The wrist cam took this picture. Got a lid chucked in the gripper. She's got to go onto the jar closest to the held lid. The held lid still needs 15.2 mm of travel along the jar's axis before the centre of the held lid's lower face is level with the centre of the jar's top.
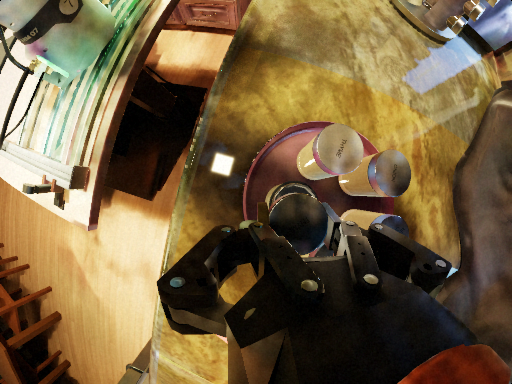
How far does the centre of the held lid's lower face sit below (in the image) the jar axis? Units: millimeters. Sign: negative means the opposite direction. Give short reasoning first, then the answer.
Leading end at (295, 222), jar at (296, 207)
Gap along the axis ≈ 15.2 mm
Pushed straight on, it lands at (291, 220)
Its miss has a component of 12.9 px down in the image
Scale that way ≈ 1.25 px/mm
Offset = 12.9 / 1.25 = 10.3 mm
Answer: 10.3
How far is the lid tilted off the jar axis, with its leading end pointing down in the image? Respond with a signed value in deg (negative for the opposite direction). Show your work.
Leading end at (295, 222)
10 mm back along its center line: (297, 224)
If it were straight, that would be at (297, 224)
The difference has a component of 0.2 px down in the image
At about 1.45 px/mm, that's 0.2 / 1.45 = 0.1 mm
Its rear end leans asin(0.1 / 10) = 1° that way, so its leading end points up in the image
Answer: -1
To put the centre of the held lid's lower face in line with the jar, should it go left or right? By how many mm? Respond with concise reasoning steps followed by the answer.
Leading end at (295, 222), jar at (296, 207)
Gap along the axis ≈ 15.2 mm
Pushed straight on, it lands at (291, 220)
Its miss has a component of 4.9 px left
Scale that way ≈ 1.24 px/mm
Offset = 4.9 / 1.24 = 4.0 mm
Answer: right, 4.0 mm
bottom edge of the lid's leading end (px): (294, 251)
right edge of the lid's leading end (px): (323, 222)
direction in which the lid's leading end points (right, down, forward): [-0.01, -0.01, 1.00]
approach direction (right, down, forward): [0.00, 0.00, 1.00]
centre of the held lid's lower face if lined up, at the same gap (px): (300, 208)
